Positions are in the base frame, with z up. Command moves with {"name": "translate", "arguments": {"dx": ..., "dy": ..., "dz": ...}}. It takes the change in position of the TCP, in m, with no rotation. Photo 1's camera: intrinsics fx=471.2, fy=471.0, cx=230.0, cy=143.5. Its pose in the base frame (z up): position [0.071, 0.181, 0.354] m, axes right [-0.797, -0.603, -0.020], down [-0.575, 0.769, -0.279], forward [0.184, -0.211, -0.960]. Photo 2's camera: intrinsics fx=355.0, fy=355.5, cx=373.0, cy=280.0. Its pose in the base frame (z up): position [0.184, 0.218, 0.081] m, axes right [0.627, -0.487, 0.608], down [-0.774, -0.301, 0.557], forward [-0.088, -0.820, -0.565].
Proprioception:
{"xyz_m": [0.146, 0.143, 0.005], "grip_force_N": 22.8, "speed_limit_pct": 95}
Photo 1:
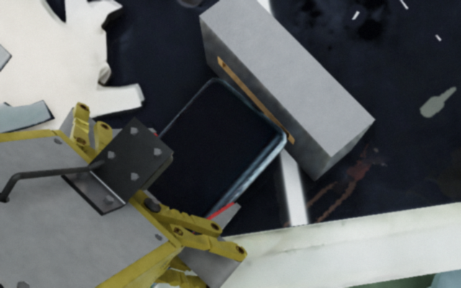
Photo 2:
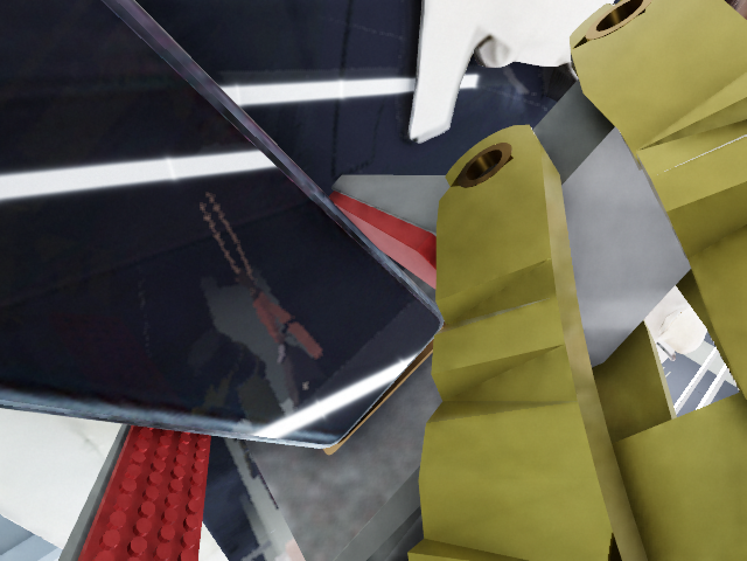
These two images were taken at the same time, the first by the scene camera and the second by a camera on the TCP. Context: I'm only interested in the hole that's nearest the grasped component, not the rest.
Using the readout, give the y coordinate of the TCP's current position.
0.143
